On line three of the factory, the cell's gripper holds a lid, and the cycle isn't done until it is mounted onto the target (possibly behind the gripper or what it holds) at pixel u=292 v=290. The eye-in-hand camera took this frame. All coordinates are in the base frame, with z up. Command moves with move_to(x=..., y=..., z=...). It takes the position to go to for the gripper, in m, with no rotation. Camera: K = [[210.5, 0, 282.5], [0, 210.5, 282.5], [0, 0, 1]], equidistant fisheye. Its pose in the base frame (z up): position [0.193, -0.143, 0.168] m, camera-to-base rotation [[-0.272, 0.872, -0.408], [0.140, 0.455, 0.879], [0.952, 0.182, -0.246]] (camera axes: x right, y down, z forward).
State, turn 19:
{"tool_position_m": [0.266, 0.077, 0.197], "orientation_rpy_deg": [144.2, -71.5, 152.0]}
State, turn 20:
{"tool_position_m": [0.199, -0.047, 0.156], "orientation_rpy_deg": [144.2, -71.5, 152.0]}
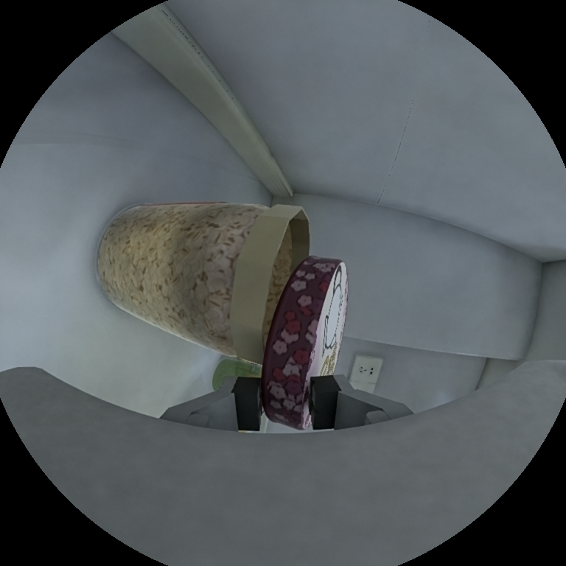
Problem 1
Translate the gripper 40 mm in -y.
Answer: move_to(x=0.199, y=-0.087, z=0.156)
